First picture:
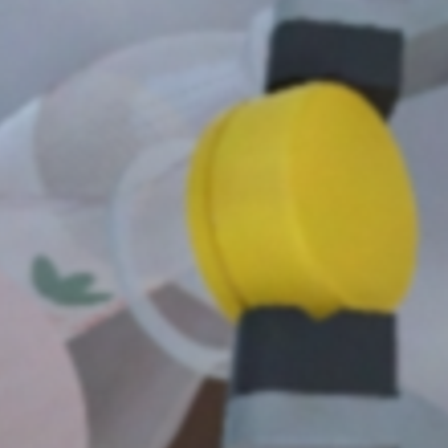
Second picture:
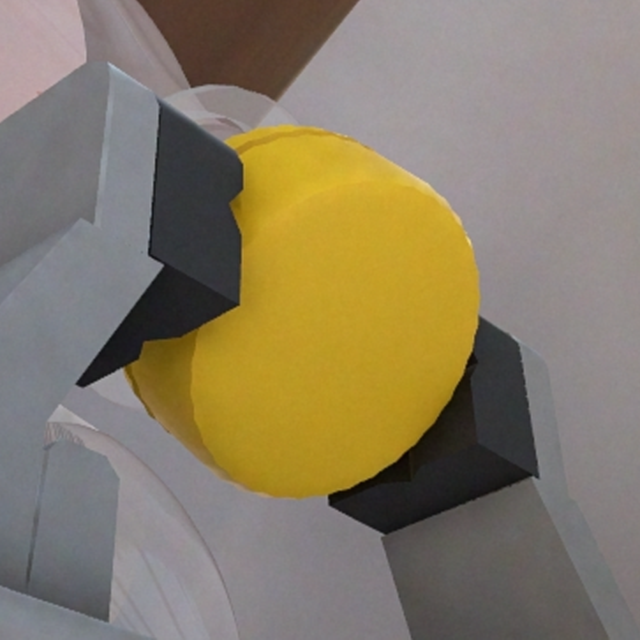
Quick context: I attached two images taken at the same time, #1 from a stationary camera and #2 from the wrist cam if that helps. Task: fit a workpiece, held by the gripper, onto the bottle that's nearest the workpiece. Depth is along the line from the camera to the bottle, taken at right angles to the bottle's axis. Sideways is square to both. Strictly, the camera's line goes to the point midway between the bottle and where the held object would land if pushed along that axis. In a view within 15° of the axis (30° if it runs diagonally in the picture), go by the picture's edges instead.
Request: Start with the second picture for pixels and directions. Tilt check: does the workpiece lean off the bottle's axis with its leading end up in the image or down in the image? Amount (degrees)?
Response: Up, 7°
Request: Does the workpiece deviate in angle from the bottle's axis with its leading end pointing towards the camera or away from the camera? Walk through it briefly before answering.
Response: If it were straight, the workpiece would be seen about 47° from end-on
It's seen about 37° from end-on
Its rear end leans 47 - 37 = 10° towards the camera, so its leading end points away from the camera
Final answer: Away
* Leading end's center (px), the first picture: (267, 221)
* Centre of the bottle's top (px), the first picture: (220, 248)
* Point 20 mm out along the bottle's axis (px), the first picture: (332, 183)
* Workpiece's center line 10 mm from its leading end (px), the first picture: (332, 204)
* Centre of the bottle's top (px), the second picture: (207, 254)
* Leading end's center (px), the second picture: (265, 282)
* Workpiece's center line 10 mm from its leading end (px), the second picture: (320, 324)
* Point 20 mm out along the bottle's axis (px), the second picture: (350, 321)
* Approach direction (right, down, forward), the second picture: [-0.72, -0.21, 0.67]
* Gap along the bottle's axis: 8.8 mm
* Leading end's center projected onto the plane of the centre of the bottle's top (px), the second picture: (206, 254)
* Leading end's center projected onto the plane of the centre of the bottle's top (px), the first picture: (220, 249)
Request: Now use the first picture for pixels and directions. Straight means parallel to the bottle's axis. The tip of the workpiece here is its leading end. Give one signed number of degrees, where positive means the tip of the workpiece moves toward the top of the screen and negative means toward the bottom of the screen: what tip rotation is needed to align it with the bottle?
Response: -12
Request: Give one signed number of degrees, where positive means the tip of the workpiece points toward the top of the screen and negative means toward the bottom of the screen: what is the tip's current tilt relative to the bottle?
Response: 12
